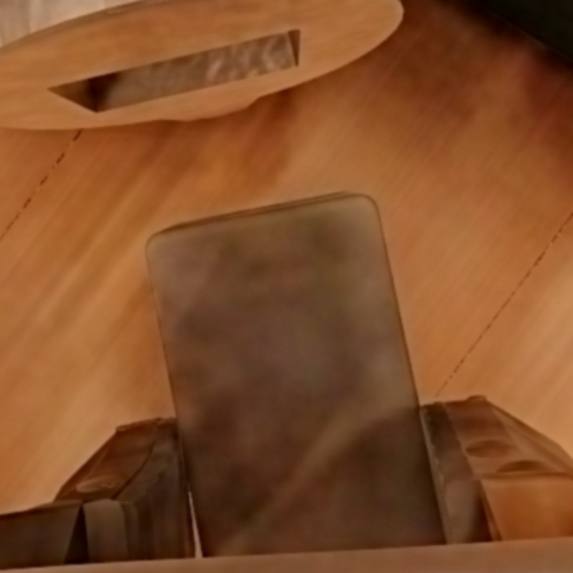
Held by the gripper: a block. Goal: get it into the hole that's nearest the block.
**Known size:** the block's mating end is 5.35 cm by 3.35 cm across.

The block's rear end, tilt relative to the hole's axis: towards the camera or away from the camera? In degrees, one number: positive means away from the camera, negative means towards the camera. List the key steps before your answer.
If it were straight, the block would be seen about 90° from end-on
It's seen about 93° from end-on
Its rear end leans 93 - 90 = 3° away from the camera, so its leading end points towards the camera
Final answer: 3

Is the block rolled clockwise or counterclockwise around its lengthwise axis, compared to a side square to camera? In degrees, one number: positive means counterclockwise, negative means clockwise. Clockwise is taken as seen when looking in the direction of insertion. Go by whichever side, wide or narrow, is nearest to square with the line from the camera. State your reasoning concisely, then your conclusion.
Across its leading end, its midline runs from [158, 229] to [360, 190]
Square to the camera, that would run from [157, 229] to [359, 189]
So it's rolled about 2° counterclockwise
Final answer: 2

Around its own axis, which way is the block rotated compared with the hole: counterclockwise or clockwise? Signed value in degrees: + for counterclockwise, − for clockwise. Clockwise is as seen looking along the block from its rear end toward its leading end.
-1

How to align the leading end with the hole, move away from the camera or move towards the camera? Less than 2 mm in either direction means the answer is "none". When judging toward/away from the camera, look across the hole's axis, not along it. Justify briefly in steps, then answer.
Leading end at [258, 209], hole at [184, 76]
Gap along the axis ≈ 34.3 mm
Pushed straight in, it lands at [229, 77]
Its miss has a component of 10.2 px away from the camera
Scale that way ≈ 0.94 px/mm
Offset = 10.2 / 0.94 = 10.9 mm
Final answer: Towards

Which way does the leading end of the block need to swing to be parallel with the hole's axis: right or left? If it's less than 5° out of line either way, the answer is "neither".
neither

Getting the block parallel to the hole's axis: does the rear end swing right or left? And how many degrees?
Right, 1°

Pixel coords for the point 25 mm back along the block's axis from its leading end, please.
[277, 309]

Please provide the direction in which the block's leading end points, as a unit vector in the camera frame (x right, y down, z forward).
[-0.19, -0.98, 0.04]

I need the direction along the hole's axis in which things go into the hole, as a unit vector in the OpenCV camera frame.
[-0.21, -0.97, 0.09]

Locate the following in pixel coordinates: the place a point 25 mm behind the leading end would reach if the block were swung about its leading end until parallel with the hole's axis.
[279, 309]

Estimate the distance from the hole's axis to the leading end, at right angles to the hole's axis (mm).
15.3 mm
